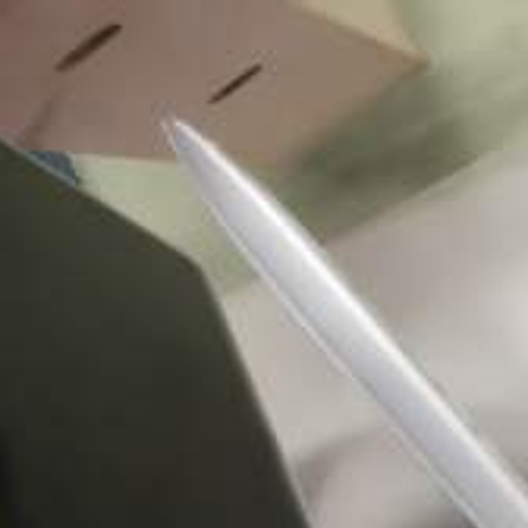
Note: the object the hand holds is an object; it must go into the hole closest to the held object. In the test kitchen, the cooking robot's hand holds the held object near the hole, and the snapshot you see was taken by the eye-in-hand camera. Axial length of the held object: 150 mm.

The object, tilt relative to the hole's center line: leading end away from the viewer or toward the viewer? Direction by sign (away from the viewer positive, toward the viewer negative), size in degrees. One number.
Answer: 1.7

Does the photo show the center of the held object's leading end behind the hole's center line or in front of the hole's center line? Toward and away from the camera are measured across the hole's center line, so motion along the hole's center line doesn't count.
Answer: in front

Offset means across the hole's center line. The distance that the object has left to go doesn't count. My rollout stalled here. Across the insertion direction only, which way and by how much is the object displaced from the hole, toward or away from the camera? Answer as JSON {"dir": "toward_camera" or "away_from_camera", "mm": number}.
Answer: {"dir": "toward_camera", "mm": 3}

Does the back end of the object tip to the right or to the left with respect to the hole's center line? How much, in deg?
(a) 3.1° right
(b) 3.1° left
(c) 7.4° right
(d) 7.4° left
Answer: c
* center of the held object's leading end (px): (164, 115)
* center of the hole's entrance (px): (87, 48)
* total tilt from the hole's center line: 7.6°
